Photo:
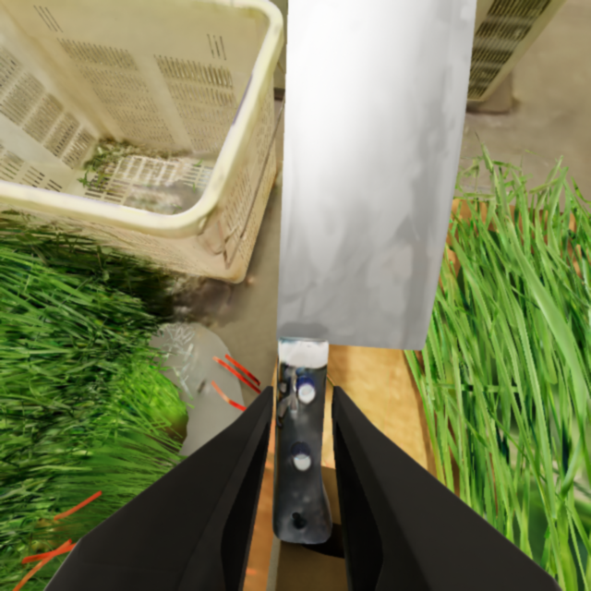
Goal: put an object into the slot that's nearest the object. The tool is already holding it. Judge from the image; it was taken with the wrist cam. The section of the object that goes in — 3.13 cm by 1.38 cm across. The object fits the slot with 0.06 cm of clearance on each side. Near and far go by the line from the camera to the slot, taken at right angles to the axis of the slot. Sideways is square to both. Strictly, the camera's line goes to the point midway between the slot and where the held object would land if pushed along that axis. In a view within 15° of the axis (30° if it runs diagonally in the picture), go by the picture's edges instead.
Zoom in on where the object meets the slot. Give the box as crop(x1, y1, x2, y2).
crop(150, 321, 420, 591)
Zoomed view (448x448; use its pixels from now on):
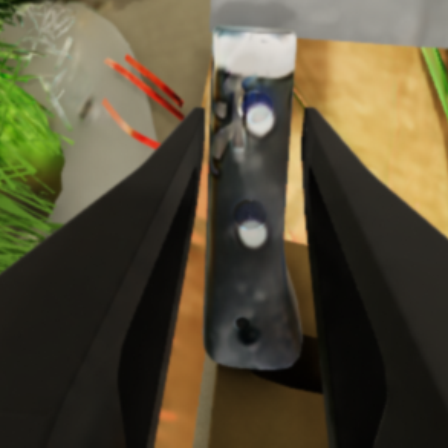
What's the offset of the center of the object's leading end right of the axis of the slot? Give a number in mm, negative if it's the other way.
-15.9
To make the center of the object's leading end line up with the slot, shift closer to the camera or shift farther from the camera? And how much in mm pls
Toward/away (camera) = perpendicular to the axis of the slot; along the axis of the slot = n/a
farther, 7.8 mm
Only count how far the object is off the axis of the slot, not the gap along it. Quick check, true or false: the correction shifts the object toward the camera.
False
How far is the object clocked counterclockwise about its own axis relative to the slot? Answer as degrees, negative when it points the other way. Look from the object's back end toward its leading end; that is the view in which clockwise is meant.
2
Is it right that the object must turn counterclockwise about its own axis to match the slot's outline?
no
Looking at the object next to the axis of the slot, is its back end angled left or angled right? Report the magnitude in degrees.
left, 4 degrees
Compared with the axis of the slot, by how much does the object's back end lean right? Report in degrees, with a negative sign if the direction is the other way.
-4
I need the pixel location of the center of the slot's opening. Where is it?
[297, 359]
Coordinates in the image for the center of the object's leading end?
[243, 353]
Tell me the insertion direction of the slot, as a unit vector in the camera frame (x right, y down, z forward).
[-0.20, 0.97, 0.14]
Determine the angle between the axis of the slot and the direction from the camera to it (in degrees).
39 degrees
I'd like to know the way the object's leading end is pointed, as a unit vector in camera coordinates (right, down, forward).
[-0.14, 0.98, 0.13]
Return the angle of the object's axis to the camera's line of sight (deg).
37 degrees
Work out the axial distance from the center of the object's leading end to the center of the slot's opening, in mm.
1.4 mm
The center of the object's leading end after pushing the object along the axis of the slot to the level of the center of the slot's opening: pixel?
[242, 357]
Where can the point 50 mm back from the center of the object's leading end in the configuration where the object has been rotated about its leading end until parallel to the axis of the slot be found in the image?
[277, 210]
